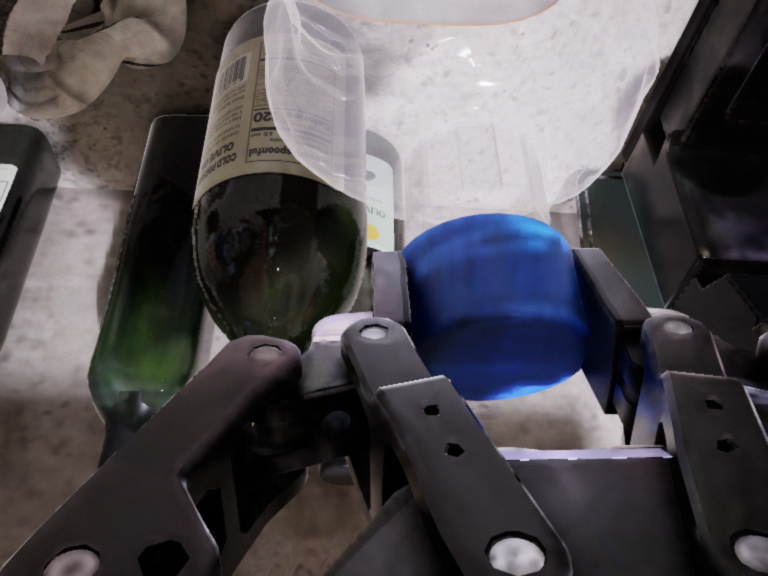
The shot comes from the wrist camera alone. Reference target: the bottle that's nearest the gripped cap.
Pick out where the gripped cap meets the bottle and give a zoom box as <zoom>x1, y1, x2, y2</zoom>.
<zoom>320, 70, 660, 410</zoom>
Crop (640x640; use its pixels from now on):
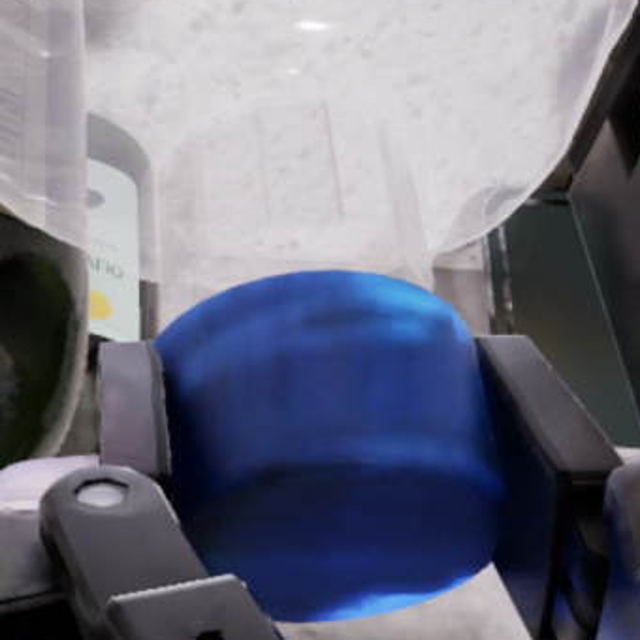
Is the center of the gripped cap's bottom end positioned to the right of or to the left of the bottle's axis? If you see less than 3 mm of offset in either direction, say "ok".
ok
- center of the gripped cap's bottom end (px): [304, 367]
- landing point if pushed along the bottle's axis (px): [296, 300]
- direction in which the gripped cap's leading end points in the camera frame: [-0.03, -0.84, 0.54]
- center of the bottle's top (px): [296, 312]
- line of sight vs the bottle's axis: 50.6 degrees
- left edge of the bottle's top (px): [160, 330]
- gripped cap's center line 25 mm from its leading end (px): [325, 544]
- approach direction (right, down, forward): [-0.02, -0.81, 0.59]
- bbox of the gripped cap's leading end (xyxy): [139, 264, 472, 452]
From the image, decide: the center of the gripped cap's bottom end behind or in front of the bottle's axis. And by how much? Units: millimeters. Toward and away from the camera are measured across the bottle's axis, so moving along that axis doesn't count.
in front, 2 mm
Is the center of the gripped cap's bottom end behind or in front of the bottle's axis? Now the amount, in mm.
in front, 2 mm
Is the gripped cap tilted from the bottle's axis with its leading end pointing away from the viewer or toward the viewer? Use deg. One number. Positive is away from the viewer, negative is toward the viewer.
-3.3
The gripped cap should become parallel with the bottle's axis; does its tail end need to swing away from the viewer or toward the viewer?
toward
